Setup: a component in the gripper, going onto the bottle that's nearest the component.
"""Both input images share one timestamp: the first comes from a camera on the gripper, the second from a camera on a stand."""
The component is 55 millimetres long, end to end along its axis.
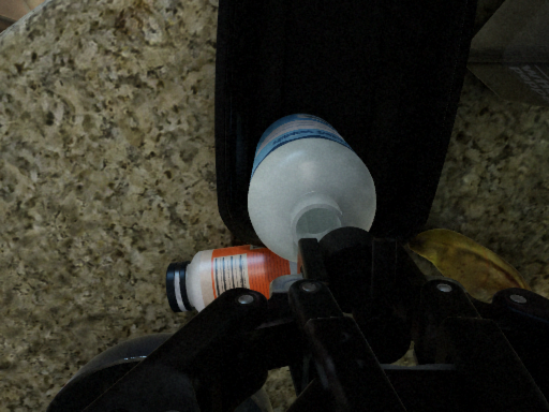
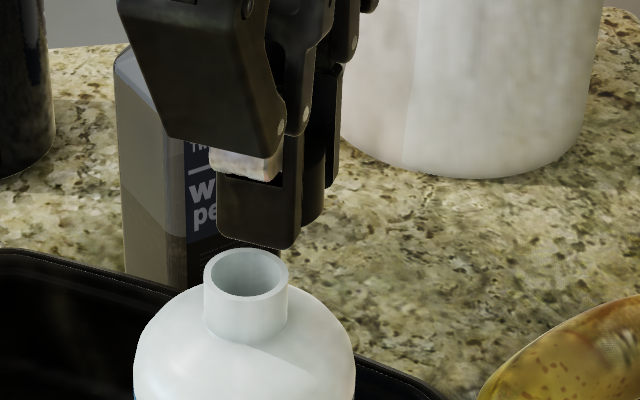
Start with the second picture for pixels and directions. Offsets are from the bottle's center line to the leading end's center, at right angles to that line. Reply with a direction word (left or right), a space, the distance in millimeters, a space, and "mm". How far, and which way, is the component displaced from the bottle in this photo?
right 7.8 mm
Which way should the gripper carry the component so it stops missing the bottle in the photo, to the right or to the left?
It should carry it to the left.
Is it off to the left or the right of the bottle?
right
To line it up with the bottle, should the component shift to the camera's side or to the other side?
the camera's side
